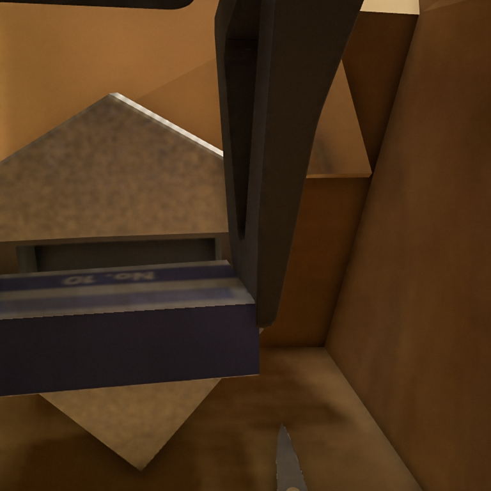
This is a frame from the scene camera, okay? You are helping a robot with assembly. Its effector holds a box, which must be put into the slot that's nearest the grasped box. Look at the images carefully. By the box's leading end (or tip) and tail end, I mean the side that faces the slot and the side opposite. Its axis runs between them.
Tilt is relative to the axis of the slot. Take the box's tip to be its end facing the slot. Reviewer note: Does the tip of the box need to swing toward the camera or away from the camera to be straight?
The tip needs to swing 4° toward the camera.

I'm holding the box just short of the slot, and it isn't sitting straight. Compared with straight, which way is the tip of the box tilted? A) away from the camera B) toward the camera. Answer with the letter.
A

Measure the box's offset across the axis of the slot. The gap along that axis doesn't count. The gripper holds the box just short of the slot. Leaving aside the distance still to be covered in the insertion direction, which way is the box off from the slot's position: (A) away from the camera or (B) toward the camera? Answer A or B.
B

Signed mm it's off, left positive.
1.2 mm

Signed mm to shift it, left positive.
-1.2 mm

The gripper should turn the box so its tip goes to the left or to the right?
So the tip goes to the left.

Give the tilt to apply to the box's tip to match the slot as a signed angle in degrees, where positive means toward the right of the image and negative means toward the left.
-2°

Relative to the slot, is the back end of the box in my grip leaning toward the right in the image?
No
